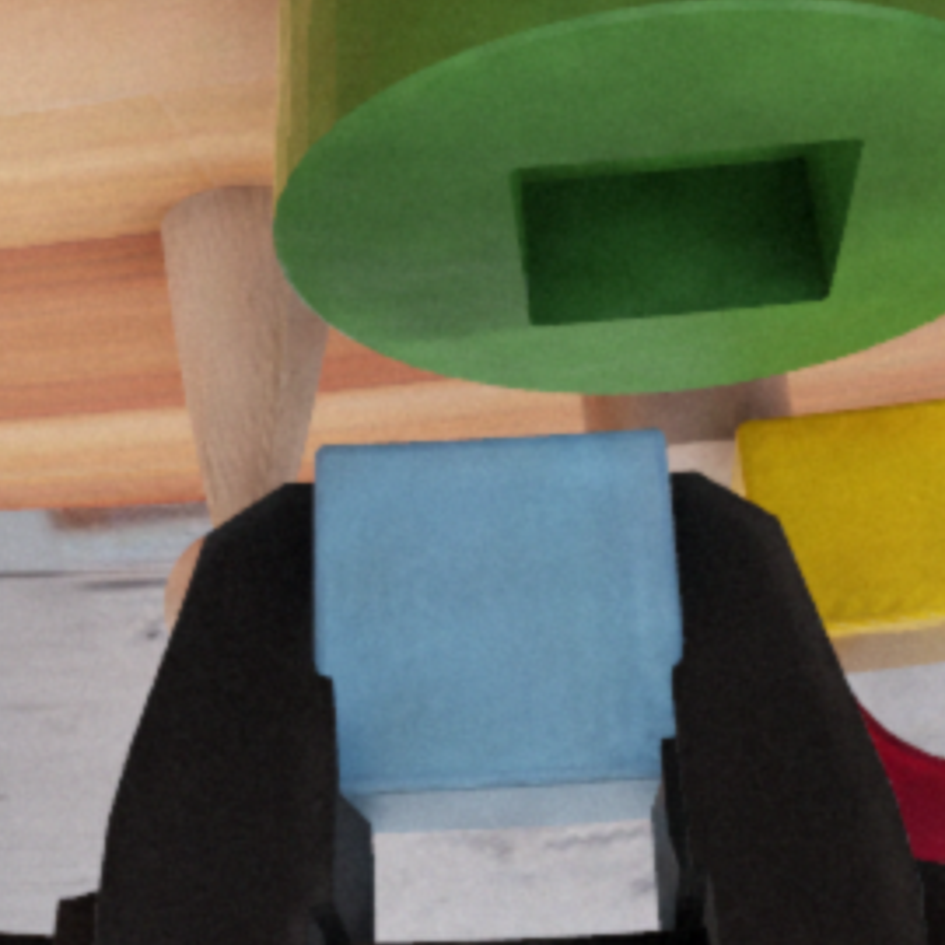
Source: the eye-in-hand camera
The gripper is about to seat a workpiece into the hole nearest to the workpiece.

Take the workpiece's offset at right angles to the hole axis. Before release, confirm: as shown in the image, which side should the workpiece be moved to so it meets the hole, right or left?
Right

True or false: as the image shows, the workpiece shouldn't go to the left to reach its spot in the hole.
True

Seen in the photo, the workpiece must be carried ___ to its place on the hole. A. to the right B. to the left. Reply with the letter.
A
